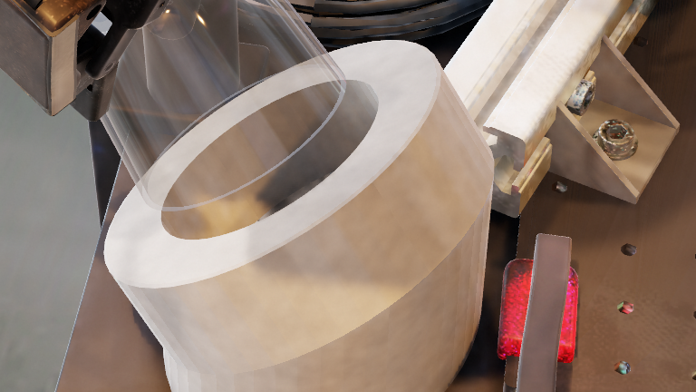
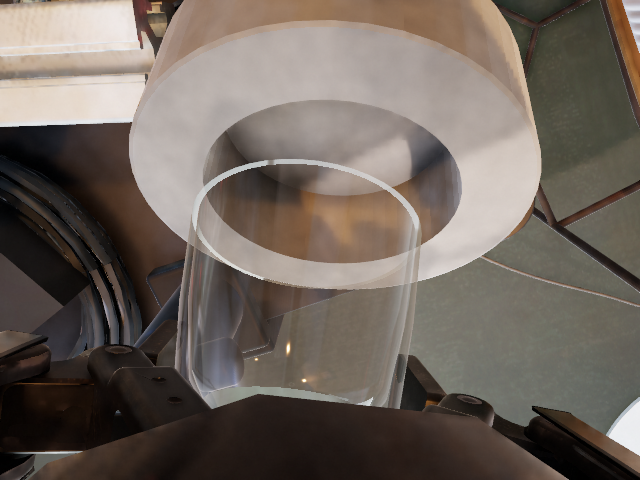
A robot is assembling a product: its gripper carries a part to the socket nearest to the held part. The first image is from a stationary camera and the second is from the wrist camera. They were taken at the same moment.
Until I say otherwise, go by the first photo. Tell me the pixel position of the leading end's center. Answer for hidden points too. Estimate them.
[243, 135]
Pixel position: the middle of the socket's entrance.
[268, 157]
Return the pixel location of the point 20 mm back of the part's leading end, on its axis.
[211, 87]
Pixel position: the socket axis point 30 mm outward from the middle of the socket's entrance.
[220, 83]
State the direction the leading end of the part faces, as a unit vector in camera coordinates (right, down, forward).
[0.49, 0.77, 0.40]
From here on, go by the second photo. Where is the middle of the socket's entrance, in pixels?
[330, 198]
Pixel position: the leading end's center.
[306, 235]
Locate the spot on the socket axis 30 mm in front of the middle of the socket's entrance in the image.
[324, 281]
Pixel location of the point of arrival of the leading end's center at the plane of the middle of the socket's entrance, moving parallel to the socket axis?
[306, 226]
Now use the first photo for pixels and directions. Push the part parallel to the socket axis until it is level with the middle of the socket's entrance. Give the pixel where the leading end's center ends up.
[249, 144]
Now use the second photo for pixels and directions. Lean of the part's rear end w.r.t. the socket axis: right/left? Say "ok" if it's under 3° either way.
ok
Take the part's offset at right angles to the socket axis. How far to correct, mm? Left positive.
-6.9 mm
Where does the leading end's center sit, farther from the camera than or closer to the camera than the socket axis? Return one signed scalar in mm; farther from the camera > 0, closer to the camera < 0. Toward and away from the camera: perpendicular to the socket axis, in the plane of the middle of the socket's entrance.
17.1
